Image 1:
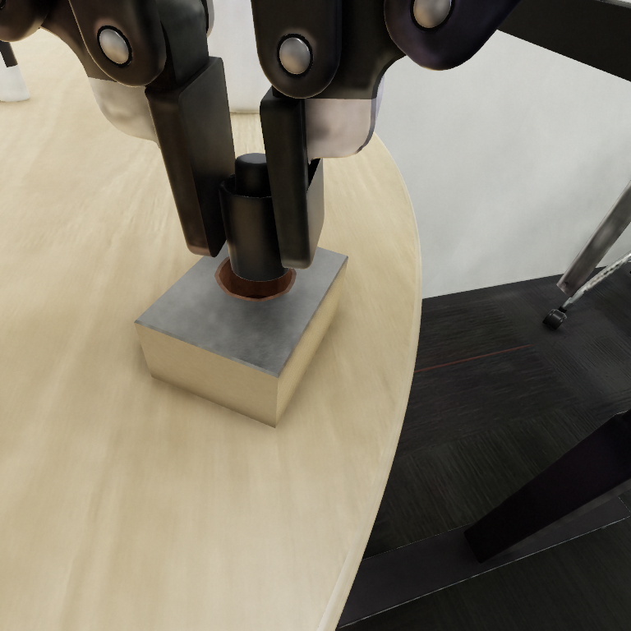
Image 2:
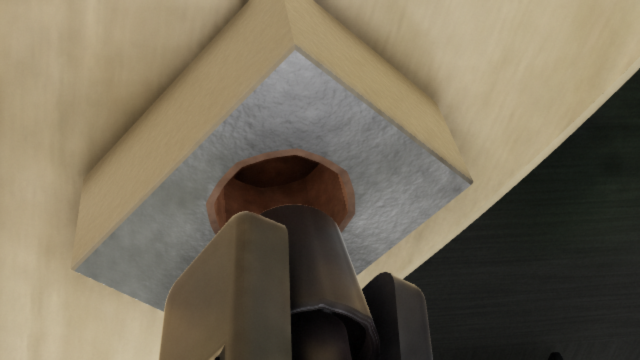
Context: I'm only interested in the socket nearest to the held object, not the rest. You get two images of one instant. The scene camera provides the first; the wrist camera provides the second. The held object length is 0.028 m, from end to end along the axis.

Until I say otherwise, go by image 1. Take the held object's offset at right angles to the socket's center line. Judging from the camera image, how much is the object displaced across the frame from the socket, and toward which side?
1.3 mm toward the right
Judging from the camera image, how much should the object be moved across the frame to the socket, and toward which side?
1.3 mm toward the left
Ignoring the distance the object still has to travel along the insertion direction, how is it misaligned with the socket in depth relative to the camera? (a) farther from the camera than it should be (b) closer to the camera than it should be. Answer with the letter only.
b
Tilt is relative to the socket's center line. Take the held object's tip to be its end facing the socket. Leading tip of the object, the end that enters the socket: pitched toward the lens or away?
Toward the lens
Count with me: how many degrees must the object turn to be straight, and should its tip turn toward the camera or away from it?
6 degrees, away from the camera.
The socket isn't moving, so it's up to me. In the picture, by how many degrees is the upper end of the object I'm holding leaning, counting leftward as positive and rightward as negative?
2°
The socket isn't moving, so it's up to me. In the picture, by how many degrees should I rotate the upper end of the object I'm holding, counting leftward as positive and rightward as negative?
-2°
